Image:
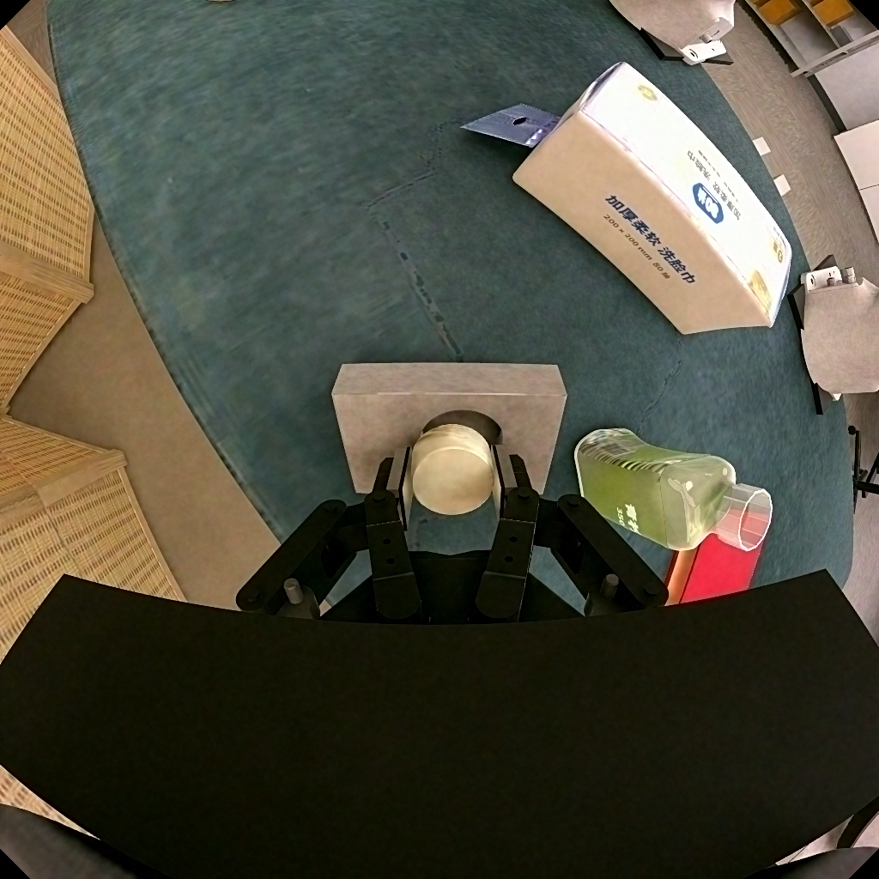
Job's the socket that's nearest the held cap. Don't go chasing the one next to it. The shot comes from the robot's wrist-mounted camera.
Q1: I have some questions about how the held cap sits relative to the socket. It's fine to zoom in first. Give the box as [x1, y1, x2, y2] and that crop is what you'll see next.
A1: [350, 330, 520, 500]
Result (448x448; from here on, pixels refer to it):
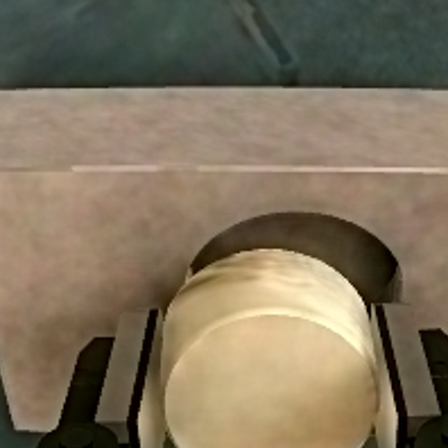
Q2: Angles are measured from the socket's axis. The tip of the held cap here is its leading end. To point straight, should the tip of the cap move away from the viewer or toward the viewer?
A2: toward
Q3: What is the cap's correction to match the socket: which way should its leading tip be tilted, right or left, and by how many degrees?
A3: Right, 3 degrees
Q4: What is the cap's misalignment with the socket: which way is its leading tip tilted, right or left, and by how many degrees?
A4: Left, 3 degrees
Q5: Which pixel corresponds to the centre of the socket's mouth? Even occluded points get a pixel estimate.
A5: [294, 296]
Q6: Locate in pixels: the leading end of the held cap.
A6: [266, 343]
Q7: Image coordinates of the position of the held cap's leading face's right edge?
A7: [371, 340]
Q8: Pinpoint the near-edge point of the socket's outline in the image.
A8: [295, 211]
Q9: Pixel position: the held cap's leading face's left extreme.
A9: [161, 345]
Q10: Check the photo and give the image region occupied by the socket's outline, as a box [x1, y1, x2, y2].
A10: [184, 211, 404, 370]
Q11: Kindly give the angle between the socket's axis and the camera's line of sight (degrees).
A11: 44°
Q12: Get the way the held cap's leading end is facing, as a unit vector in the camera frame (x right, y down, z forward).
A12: [-0.01, -0.48, 0.87]
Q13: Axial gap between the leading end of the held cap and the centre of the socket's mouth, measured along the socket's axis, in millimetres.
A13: 12 mm
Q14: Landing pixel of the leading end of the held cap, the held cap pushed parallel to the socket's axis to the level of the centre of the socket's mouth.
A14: [267, 297]
